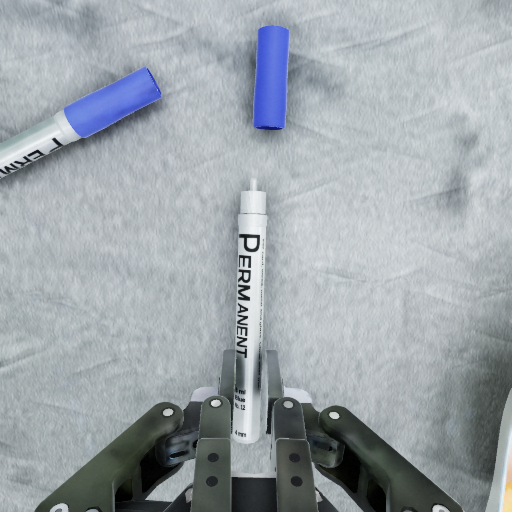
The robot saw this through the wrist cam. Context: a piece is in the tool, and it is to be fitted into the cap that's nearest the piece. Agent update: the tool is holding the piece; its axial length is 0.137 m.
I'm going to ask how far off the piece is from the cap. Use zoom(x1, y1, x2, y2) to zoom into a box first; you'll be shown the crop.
zoom(160, 80, 350, 270)
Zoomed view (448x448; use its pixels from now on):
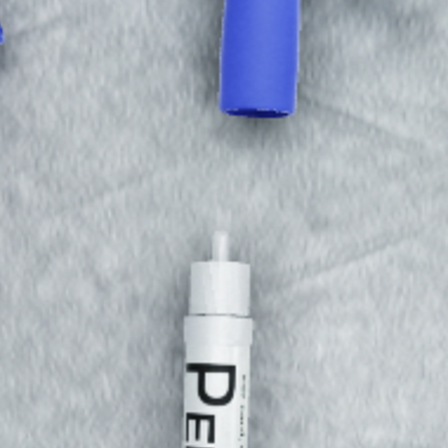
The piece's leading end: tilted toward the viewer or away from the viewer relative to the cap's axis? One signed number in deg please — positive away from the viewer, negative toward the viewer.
9
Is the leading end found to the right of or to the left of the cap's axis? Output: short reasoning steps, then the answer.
Leading end at (221, 229), cap at (256, 113)
Gap along the axis ≈ 24.9 mm
Pushed straight in, it lands at (226, 110)
Its miss has a component of 30.1 px to the left
Scale that way ≈ 4.66 px/mm
Offset = 30.1 / 4.66 = 6.5 mm
Answer: Left
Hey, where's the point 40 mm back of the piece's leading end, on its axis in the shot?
(216, 412)
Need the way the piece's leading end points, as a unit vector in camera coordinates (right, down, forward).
[0.03, -1.00, -0.04]
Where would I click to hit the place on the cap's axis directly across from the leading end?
(250, 230)
